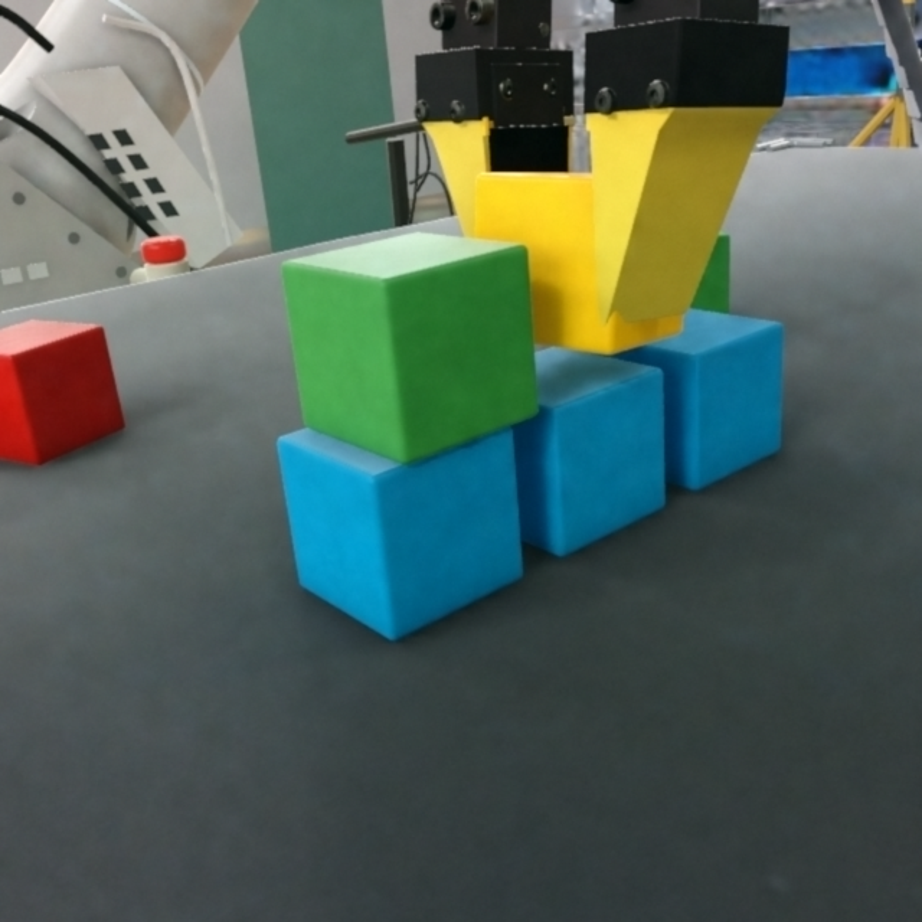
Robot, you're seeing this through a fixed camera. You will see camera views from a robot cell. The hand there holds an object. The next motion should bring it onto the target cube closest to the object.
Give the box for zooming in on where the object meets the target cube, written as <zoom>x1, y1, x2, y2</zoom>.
<zoom>360, 50, 870, 560</zoom>
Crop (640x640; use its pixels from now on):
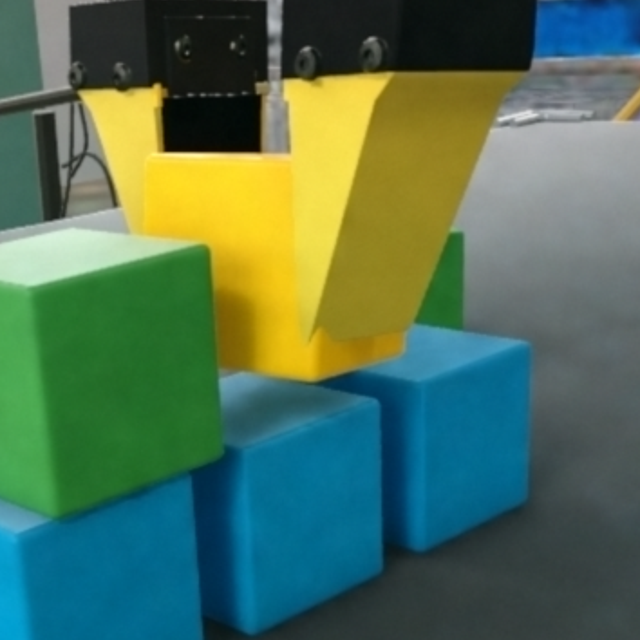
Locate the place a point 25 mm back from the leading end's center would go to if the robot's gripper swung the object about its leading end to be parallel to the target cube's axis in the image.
(266, 191)
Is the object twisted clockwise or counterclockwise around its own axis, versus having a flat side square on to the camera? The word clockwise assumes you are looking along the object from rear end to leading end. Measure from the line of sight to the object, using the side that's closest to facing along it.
Clockwise
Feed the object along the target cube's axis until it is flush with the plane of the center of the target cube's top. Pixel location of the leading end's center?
(276, 403)
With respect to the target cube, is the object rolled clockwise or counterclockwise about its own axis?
Counterclockwise
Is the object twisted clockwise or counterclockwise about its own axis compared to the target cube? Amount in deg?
Counterclockwise, 15 deg
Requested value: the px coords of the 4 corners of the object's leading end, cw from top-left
(138, 358), (241, 336), (406, 356), (315, 383)
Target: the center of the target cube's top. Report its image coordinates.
(244, 405)
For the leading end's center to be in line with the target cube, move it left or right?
Left
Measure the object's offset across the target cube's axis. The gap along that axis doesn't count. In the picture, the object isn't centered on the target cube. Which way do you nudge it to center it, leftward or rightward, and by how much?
Leftward, 5.0 mm
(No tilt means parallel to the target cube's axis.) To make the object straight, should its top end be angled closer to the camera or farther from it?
It should be angled closer to the camera.
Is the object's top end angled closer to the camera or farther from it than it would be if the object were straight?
It's angled farther from the camera.
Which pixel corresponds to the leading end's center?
(274, 357)
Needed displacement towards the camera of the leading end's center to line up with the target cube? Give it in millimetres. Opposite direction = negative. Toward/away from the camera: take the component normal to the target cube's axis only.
0.5
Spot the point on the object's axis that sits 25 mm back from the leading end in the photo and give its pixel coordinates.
(283, 189)
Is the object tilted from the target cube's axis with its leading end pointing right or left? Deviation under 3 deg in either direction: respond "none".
Left
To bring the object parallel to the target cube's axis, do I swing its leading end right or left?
Right
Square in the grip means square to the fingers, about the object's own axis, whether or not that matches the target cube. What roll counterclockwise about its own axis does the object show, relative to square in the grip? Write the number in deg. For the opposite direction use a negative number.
16
